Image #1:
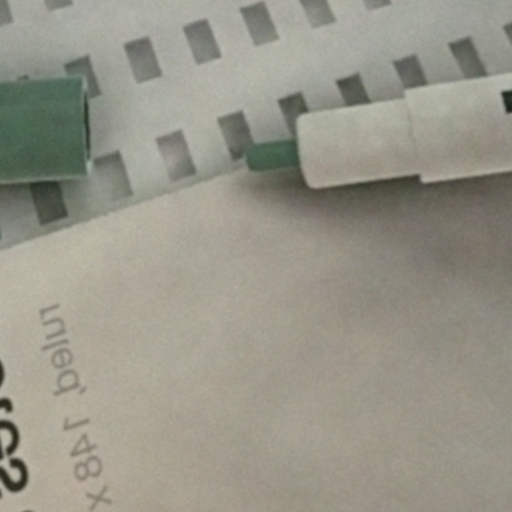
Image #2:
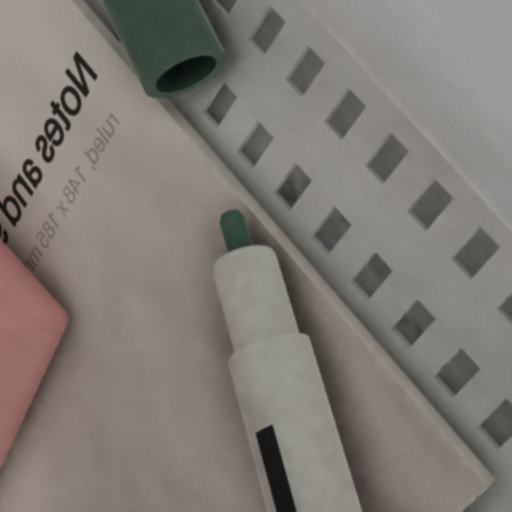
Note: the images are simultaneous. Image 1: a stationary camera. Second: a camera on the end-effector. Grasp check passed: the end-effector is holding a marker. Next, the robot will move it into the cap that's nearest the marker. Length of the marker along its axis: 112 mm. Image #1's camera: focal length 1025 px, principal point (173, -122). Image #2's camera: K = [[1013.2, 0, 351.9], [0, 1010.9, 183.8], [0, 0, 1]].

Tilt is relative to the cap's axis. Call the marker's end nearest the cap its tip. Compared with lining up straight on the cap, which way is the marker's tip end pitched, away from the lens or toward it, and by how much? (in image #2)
Away from the lens, 11°
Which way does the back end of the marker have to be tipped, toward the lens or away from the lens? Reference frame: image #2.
Away from the lens
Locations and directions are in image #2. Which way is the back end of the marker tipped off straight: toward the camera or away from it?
The back end is tipped toward the camera.
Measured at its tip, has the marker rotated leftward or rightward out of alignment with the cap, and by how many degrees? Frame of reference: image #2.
Rightward, 9°
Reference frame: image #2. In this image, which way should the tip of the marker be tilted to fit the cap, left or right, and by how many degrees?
Left, 9 degrees
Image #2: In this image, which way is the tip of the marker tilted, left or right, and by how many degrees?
Right, 9 degrees
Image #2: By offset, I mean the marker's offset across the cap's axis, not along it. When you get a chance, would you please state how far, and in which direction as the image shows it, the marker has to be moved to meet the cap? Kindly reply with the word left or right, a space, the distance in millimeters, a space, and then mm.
right 3.4 mm
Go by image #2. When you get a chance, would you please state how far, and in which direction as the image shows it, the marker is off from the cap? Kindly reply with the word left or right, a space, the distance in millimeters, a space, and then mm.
left 3.4 mm
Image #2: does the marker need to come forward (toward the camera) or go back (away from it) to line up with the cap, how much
forward, 5.1 mm
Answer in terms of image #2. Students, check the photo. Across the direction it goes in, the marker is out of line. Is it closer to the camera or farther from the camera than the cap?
Farther
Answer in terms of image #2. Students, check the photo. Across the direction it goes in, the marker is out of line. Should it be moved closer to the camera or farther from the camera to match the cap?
Closer
